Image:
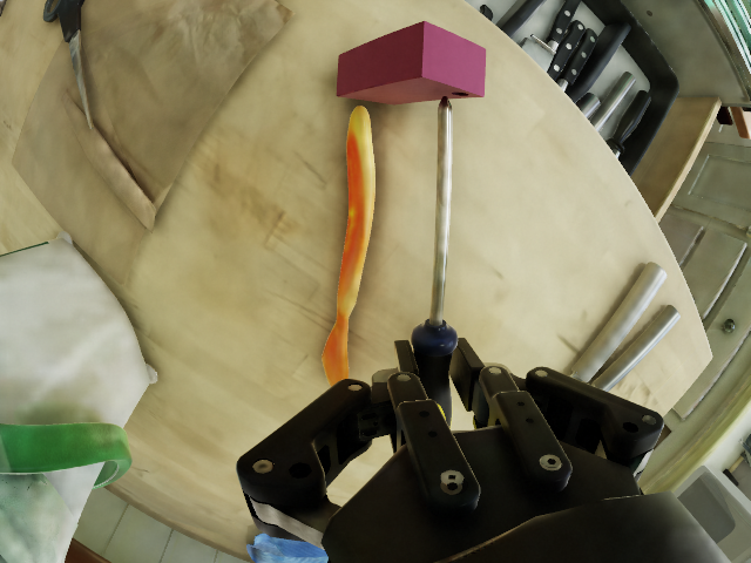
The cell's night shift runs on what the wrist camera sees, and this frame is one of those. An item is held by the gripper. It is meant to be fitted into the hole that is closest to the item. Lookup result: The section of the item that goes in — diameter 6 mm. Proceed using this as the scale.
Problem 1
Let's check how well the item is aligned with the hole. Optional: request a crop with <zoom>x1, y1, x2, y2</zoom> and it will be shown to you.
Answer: <zoom>380, 40, 500, 160</zoom>
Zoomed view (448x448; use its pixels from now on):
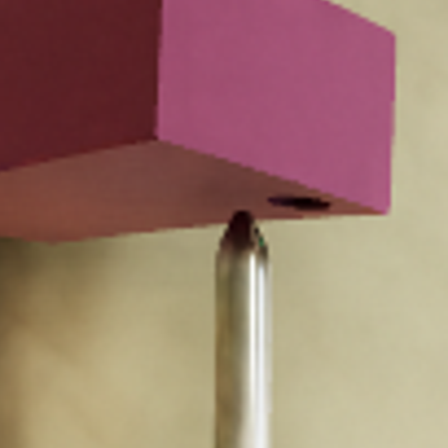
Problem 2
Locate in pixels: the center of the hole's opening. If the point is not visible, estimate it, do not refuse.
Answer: (299, 202)
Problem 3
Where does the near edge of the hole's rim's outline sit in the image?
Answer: (300, 196)
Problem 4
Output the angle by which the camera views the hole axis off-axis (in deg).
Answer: 78
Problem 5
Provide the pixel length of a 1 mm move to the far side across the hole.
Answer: 1.9
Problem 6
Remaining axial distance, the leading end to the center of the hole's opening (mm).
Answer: 2 mm
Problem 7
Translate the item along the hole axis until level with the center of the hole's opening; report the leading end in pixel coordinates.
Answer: (243, 197)
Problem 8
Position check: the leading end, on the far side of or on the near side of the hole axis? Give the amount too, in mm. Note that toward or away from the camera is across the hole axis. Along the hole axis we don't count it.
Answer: Unclear from this view: somewhere between 2 mm to the near side and 8 mm to the far side. I'd look again from closer, or from another side.
